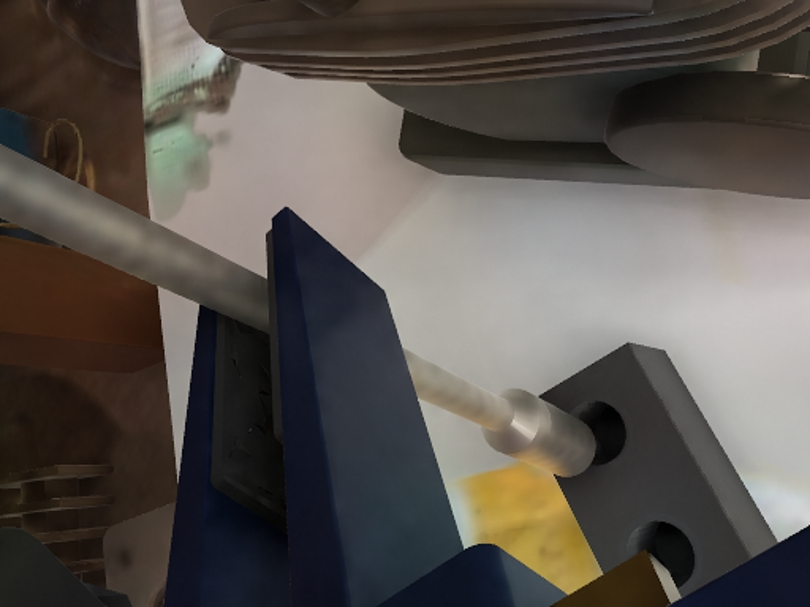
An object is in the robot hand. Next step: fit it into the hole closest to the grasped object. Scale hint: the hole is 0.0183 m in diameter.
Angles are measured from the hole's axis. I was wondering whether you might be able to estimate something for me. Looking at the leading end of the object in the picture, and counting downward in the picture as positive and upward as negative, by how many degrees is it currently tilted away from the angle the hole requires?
+12°
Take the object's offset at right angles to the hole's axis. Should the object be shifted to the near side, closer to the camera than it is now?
Yes
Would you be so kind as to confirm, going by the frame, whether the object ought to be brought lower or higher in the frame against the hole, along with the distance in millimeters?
Higher, 3.5 mm
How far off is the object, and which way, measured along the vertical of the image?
3.5 mm toward the bottom
